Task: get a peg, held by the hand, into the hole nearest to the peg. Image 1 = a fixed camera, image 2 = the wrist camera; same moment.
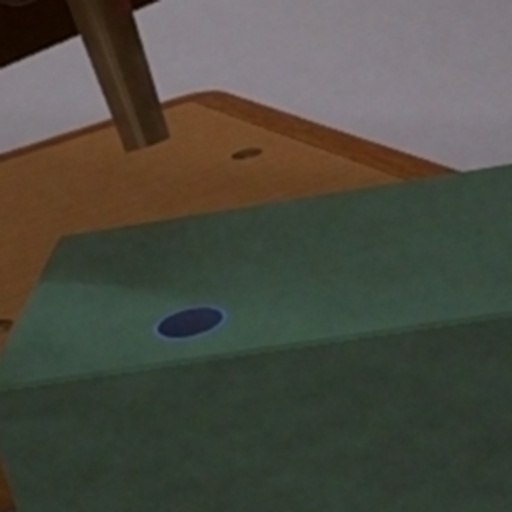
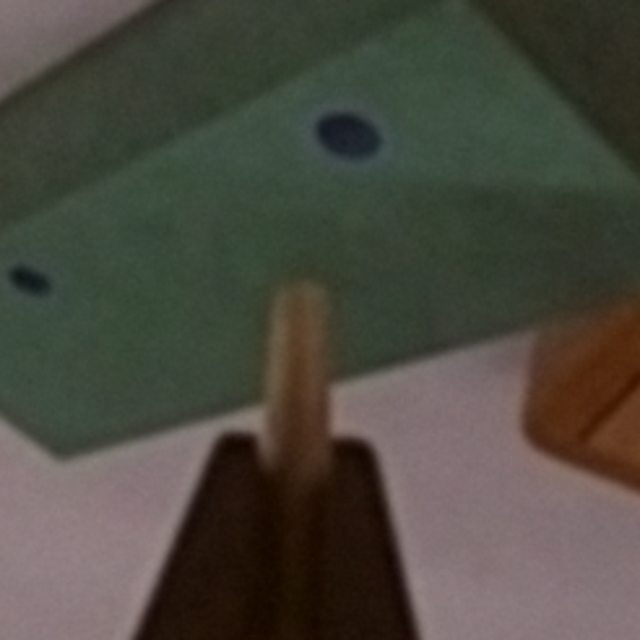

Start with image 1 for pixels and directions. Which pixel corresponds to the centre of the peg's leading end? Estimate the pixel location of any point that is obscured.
[147, 144]
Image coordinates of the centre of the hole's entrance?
[190, 322]
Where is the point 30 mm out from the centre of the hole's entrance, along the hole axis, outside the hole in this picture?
[127, 60]
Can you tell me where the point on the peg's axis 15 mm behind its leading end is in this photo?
[99, 3]
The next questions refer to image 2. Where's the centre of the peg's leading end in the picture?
[302, 296]
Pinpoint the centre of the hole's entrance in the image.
[348, 136]
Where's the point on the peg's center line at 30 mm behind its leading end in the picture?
[290, 624]
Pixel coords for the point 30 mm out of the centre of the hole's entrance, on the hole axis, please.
[274, 377]
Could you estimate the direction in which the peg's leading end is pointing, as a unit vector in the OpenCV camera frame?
[0.08, -0.71, 0.70]
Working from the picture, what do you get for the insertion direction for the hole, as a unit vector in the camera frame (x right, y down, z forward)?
[0.29, -0.67, 0.68]
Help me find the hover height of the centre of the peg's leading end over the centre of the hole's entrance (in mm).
20.9 mm
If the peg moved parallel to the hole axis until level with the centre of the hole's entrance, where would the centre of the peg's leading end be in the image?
[350, 138]
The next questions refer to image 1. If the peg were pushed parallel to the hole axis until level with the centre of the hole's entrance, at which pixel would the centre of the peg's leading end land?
[189, 321]
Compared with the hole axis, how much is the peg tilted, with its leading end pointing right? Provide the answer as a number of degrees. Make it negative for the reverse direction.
6
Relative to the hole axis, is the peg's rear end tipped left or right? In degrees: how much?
left, 6°
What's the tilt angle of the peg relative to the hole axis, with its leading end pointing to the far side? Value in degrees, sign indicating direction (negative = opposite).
-11
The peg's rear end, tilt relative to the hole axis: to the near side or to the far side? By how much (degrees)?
far side, 11°
